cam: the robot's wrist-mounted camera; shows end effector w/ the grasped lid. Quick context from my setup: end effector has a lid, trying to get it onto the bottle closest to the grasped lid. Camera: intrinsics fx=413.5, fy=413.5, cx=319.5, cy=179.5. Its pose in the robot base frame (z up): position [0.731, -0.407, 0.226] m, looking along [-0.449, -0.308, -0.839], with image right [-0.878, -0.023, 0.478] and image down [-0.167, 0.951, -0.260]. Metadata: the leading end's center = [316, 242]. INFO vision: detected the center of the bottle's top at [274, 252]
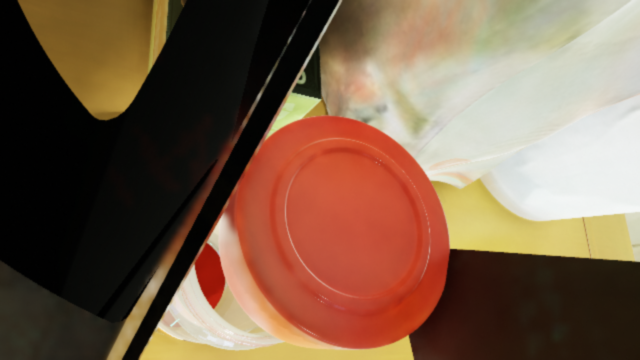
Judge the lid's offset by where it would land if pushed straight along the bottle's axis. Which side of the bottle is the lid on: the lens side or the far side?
the far side
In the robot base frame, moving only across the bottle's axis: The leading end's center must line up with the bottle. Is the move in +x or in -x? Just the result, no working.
+x
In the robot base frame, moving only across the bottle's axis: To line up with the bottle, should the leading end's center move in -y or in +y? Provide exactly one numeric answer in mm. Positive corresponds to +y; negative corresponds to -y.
+3
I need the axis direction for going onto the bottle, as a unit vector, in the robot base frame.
[0.00, 0.00, -1.00]
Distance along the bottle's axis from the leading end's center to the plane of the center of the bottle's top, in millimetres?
5 mm
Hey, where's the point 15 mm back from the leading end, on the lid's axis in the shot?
[343, 226]
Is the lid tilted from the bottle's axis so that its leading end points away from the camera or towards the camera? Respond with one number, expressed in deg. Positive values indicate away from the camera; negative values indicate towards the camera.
+1
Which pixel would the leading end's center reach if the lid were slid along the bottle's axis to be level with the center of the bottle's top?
[307, 245]
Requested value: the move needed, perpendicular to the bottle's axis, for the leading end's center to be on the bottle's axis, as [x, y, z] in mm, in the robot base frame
[9.5, 2.7, 0.0]
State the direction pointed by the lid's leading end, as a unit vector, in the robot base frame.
[-0.06, 0.11, -0.99]
